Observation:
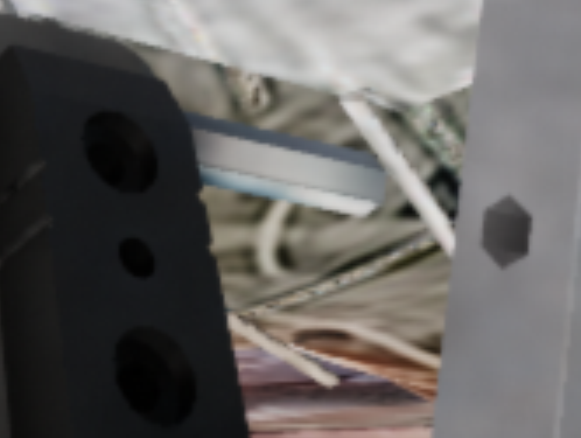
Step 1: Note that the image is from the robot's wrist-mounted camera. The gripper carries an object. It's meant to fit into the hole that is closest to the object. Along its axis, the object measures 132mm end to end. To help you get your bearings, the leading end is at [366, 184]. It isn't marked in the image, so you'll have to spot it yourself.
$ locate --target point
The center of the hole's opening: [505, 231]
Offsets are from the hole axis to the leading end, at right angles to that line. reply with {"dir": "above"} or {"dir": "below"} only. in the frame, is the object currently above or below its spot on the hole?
{"dir": "above"}

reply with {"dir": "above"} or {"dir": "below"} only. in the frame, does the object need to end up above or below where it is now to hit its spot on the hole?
{"dir": "below"}

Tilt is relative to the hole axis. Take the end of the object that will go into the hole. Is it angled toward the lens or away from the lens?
Away from the lens

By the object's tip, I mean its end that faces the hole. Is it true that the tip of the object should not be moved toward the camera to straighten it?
No
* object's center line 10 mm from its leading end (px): [285, 167]
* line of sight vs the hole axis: 46°
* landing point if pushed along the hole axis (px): [506, 213]
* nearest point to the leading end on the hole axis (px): [364, 204]
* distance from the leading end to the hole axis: 2 mm
